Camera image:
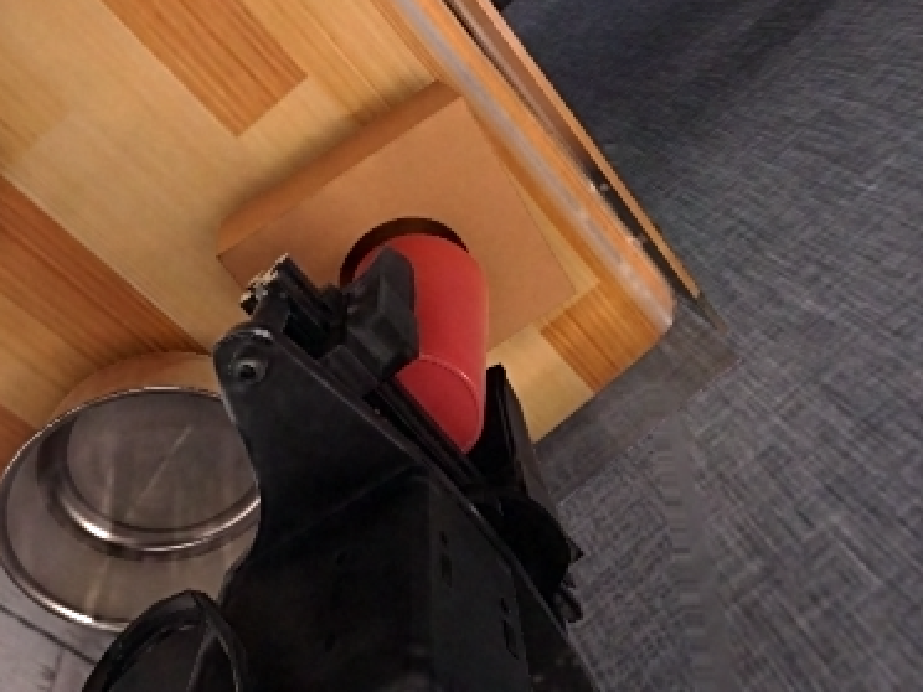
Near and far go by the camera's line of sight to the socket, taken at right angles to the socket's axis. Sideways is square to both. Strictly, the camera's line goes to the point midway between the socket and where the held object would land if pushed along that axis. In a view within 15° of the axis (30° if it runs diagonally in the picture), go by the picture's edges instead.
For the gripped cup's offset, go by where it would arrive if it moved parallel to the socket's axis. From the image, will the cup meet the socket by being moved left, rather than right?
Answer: Yes
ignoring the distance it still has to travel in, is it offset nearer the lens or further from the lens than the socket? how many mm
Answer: further from the lens, 4 mm
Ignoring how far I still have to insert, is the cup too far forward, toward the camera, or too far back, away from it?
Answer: It's too far back.
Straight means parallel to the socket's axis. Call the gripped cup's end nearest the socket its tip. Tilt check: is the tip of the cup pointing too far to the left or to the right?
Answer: right
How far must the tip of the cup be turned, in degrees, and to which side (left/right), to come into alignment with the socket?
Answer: 14 degrees, left
